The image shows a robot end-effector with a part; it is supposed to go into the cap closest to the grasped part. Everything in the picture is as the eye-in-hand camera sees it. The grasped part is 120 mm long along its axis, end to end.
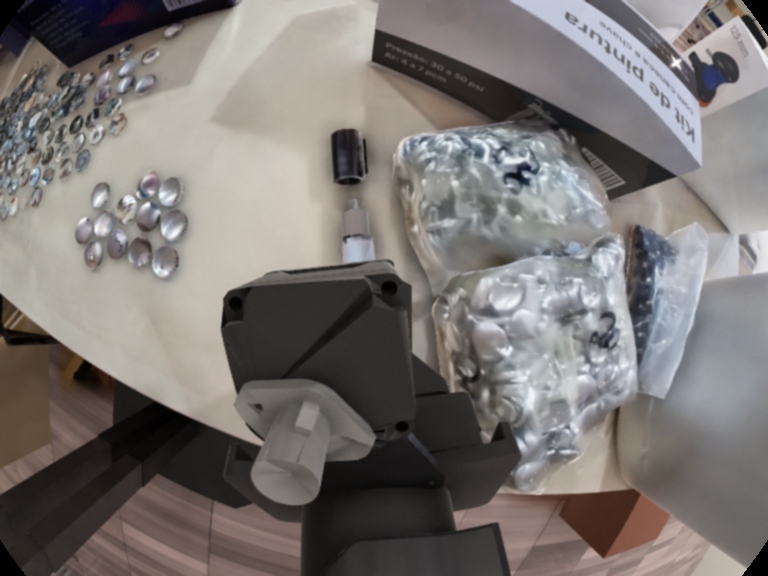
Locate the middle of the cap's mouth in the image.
(349, 181)
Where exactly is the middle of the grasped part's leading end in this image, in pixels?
(353, 198)
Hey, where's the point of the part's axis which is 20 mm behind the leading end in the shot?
(355, 230)
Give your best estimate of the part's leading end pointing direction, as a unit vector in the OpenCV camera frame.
[-0.10, -1.00, 0.01]
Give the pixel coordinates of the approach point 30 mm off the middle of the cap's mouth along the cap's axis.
(352, 229)
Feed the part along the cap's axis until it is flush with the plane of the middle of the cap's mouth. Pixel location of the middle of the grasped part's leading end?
(352, 182)
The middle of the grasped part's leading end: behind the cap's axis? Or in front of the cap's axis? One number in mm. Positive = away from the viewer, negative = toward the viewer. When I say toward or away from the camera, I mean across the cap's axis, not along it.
2.0
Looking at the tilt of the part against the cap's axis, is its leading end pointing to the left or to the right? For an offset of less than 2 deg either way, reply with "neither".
neither
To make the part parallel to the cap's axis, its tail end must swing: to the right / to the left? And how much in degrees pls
1 deg left
